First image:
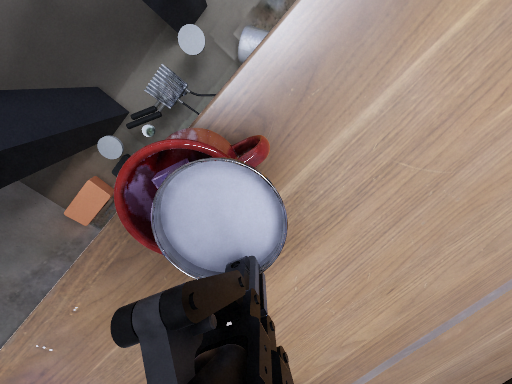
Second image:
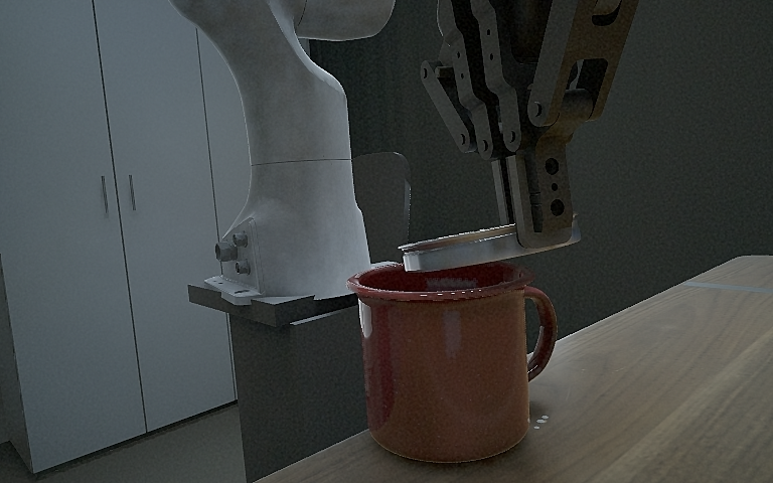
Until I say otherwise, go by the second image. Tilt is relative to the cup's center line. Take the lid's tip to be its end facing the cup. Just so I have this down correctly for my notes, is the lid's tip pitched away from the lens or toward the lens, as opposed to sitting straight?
Toward
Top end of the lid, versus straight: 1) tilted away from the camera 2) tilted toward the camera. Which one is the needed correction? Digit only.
2
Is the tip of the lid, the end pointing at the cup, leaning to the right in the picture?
Yes
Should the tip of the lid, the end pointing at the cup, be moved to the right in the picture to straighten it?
No
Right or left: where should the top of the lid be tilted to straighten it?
right
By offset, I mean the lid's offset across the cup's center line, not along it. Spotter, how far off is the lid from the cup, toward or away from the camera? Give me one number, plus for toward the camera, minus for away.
+5 mm
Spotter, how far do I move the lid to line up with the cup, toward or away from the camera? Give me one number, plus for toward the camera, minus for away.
-5 mm
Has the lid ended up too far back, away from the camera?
No
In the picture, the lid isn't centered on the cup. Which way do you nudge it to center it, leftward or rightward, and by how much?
Leftward, 26 mm
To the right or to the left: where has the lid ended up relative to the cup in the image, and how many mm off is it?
To the right, 26 mm
